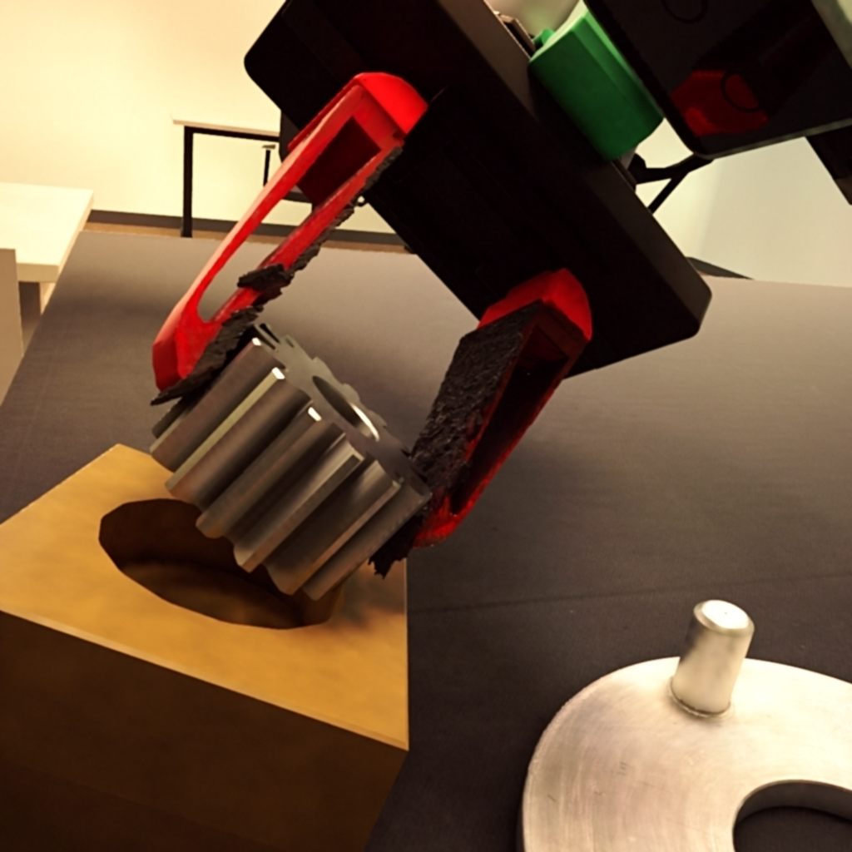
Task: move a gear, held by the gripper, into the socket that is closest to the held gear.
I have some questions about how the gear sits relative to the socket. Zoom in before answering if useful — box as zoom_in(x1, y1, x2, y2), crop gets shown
zoom_in(10, 220, 470, 680)
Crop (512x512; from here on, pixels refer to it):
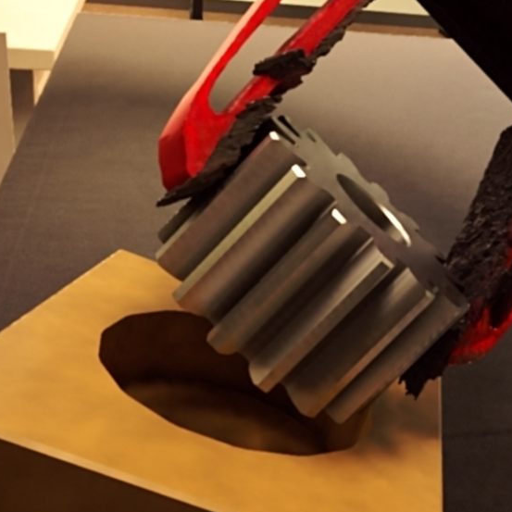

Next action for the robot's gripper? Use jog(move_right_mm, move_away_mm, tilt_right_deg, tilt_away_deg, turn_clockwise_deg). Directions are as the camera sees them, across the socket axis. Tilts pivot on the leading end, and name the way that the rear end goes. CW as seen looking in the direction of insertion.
jog(-0.2, -2.2, -23, 1, 0)
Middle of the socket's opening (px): [242, 375]
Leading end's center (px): [263, 321]
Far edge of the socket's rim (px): [260, 327]
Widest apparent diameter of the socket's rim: 286 px
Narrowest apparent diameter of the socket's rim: 121 px
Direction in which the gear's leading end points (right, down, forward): [-0.70, 0.70, 0.12]
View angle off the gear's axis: 70°
